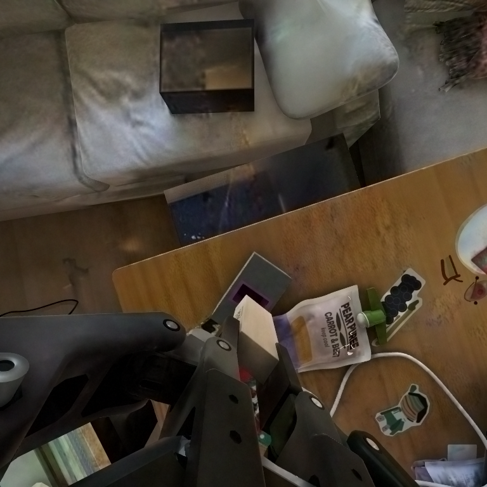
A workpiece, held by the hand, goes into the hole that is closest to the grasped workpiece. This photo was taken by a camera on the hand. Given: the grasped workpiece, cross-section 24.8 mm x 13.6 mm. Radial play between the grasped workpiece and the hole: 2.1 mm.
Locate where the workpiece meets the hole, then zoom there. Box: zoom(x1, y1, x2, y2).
zoom(200, 260, 330, 390)
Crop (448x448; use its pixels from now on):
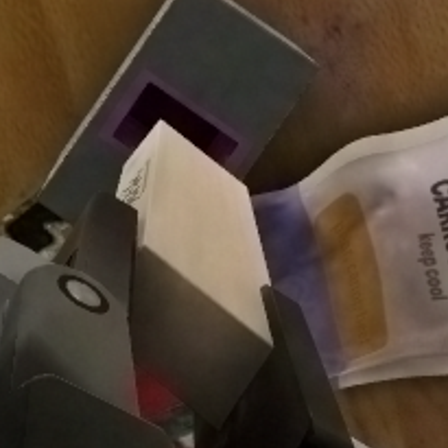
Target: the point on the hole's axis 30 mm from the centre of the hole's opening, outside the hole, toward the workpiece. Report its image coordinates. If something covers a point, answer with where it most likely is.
[174, 171]
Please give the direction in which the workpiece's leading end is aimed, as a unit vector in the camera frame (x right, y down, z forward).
[0.04, -0.01, 1.00]
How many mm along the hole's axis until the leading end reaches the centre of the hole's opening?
Can't tell exactly when looking along the axis: about 29 to 52 mm. A look from the side would settle it.
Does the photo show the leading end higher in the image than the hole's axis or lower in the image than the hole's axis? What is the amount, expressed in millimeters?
0 mm
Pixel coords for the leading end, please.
[185, 176]
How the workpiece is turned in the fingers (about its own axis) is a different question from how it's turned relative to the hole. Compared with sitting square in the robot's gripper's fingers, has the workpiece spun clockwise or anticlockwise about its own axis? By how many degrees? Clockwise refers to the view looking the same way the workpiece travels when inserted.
7° clockwise
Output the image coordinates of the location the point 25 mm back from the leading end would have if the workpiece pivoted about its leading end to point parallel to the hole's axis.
[186, 213]
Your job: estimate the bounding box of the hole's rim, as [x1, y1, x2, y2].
[111, 81, 239, 198]
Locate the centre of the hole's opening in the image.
[175, 139]
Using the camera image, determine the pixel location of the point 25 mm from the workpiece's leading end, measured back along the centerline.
[185, 214]
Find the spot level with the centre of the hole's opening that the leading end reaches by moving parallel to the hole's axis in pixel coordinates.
[184, 138]
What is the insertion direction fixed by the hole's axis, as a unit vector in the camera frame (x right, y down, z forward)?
[0.03, 0.00, 1.00]
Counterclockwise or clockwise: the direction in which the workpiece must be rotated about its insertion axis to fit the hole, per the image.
counterclockwise
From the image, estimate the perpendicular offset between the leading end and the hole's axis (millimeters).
2
